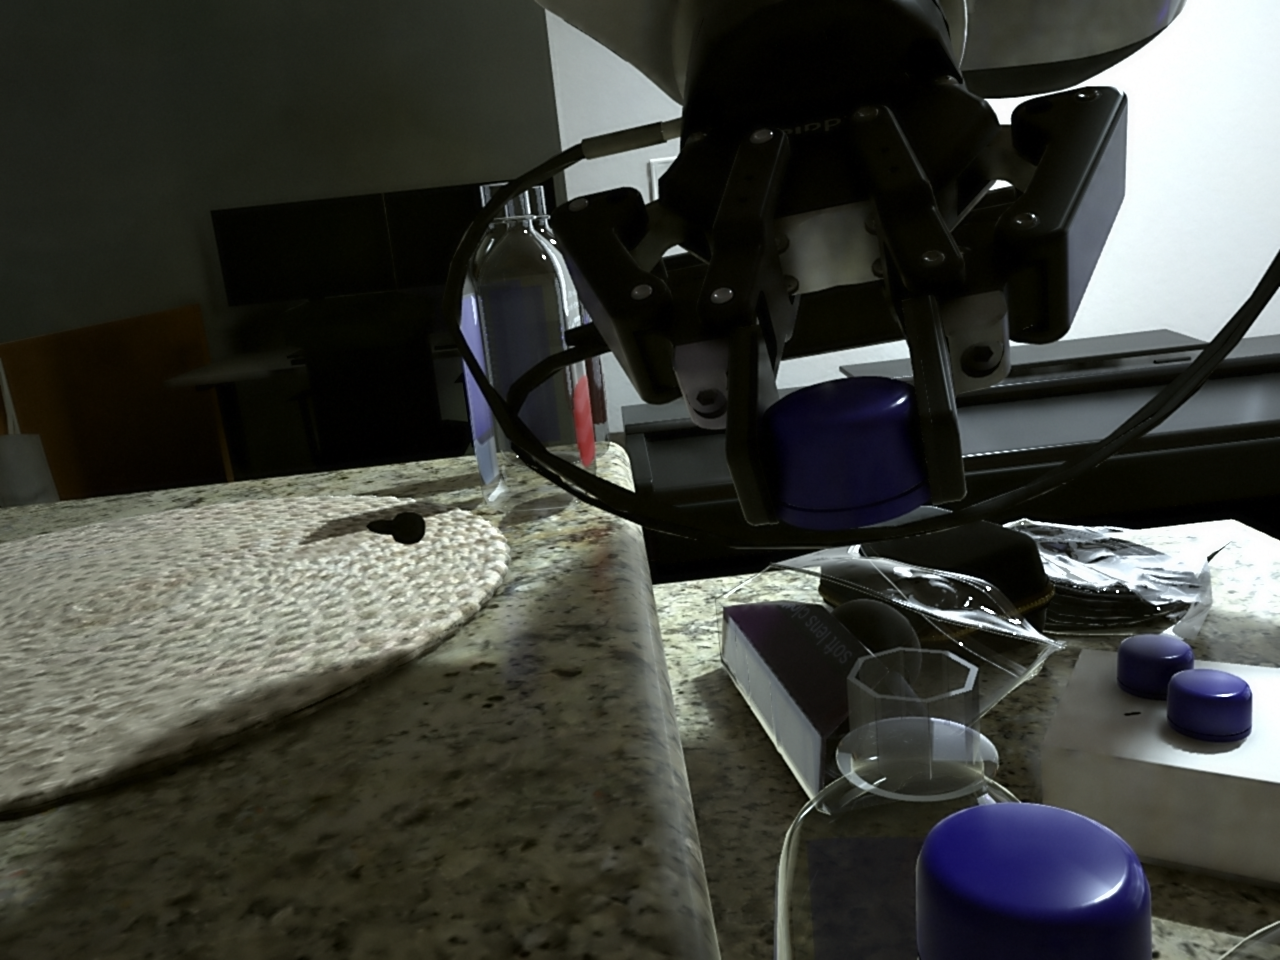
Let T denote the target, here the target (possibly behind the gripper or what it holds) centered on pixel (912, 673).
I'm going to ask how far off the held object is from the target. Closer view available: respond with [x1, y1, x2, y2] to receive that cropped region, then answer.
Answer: [660, 260, 1190, 790]
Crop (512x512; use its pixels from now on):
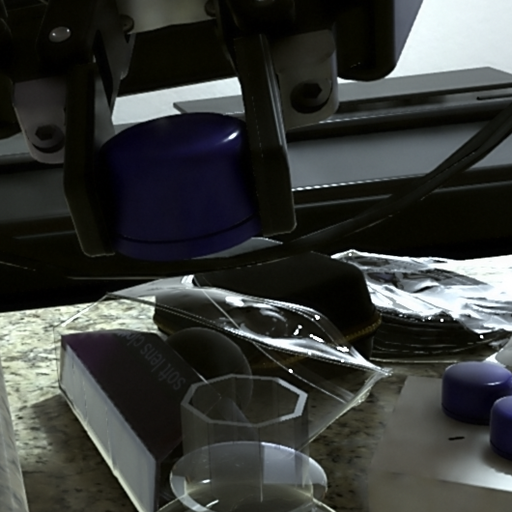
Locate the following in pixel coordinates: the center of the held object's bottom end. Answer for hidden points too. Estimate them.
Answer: (187, 227)
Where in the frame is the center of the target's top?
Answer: (243, 399)
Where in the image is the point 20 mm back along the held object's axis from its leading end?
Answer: (170, 132)
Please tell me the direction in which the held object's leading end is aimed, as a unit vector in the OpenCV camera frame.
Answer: [0.23, 0.92, 0.33]
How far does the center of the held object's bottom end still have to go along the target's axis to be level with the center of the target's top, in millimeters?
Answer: 36.9 mm
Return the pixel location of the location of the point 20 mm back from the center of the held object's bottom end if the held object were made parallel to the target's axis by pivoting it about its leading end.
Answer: (182, 128)
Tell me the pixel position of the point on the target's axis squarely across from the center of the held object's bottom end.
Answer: (236, 226)
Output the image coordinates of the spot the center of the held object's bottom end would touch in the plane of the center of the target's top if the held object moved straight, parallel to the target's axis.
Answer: (197, 398)
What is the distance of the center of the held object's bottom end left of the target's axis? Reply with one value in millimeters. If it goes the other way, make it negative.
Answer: 9.4
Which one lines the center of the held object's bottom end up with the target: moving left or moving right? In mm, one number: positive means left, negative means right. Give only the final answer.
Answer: -9.4
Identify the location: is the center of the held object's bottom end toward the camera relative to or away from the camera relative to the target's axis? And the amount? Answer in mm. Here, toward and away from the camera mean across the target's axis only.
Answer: away, 0.6 mm
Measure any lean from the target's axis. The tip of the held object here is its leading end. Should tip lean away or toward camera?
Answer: toward
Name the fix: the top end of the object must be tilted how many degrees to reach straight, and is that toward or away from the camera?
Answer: 7 degrees away from the camera
